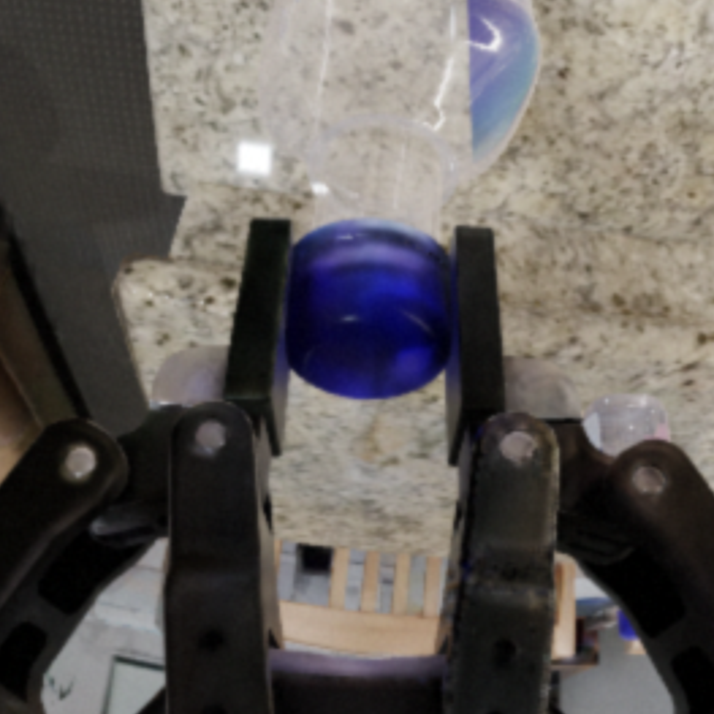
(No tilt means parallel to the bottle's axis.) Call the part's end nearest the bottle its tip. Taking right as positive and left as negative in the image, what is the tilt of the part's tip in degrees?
-3.1°

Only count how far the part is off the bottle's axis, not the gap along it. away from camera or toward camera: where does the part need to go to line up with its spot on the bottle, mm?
away from camera, 2 mm

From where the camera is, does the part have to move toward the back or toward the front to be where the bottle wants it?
back
